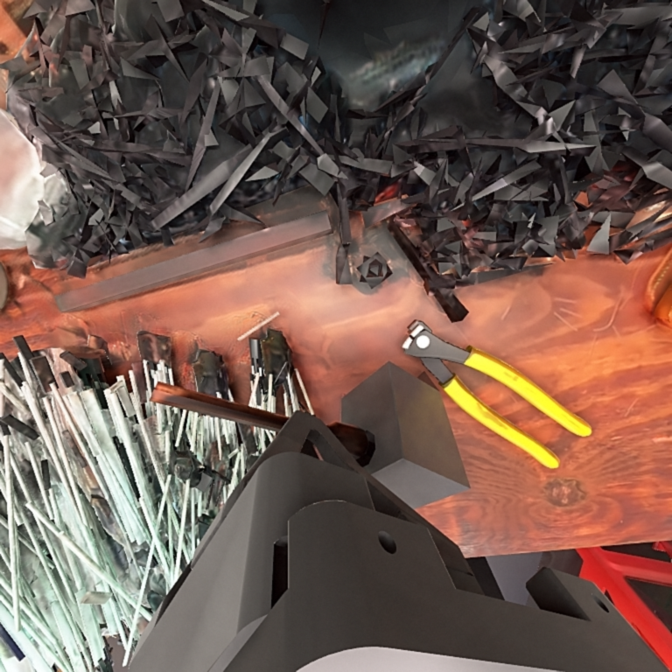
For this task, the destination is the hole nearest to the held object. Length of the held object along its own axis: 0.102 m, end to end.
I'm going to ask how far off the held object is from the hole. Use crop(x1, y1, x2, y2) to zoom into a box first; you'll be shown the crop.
crop(240, 380, 400, 540)
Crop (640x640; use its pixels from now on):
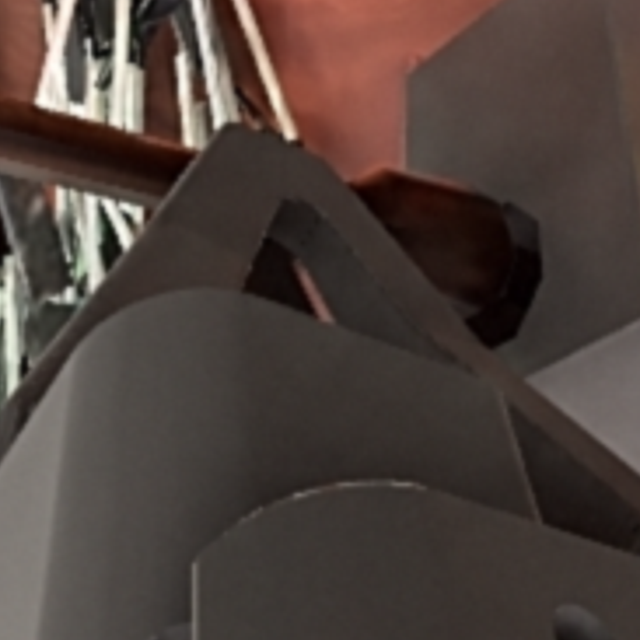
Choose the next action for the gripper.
Tilt the held object's tail end 7° up in the image and 3° away from the camera, pivoting on its leading end. Move the held object 1.8 mm down in the image. Then push it straight in.
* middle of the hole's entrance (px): (492, 276)
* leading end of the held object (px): (487, 259)
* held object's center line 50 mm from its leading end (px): (154, 173)
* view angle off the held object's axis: 52°
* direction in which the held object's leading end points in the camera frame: [0.81, 0.37, 0.45]
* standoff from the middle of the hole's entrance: 1.4 mm
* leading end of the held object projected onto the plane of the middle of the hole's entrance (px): (495, 262)
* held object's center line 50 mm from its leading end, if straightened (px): (166, 119)
